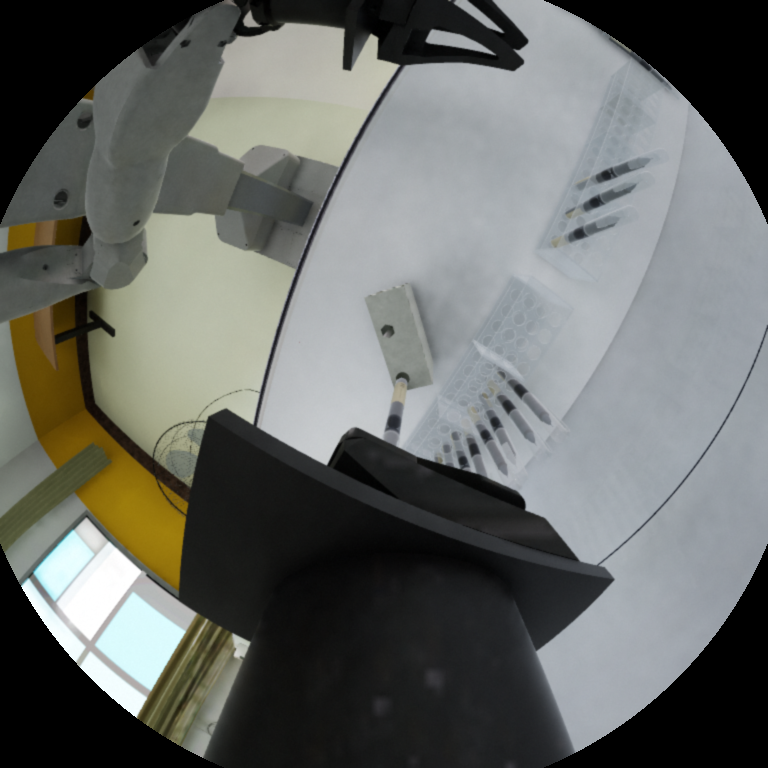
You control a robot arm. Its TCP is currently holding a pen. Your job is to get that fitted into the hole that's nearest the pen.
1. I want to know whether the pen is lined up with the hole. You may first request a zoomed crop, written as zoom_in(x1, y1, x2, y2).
zoom_in(350, 340, 450, 440)
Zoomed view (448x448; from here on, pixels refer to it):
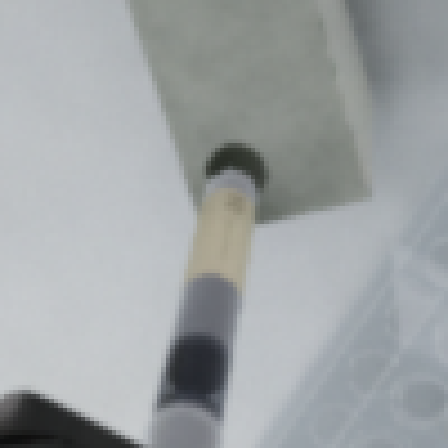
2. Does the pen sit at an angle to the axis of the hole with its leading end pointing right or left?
left
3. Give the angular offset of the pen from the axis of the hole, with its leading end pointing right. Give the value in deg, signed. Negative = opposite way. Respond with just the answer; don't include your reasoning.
-2
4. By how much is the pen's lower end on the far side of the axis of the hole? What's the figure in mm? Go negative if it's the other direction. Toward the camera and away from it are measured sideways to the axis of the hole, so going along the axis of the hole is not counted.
2
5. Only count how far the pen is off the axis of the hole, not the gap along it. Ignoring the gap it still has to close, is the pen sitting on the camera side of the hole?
No
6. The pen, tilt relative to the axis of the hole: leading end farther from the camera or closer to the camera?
closer
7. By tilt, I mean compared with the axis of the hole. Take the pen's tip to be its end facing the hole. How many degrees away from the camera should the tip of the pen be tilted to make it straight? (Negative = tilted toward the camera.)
2°
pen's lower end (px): (232, 188)
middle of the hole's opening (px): (236, 173)
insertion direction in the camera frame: [0.16, -0.38, 0.91]
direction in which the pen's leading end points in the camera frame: [0.13, -0.42, 0.90]
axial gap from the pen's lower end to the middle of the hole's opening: 2 mm
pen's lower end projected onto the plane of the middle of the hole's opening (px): (233, 184)
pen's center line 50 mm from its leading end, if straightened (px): (197, 309)
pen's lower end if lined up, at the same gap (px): (235, 177)
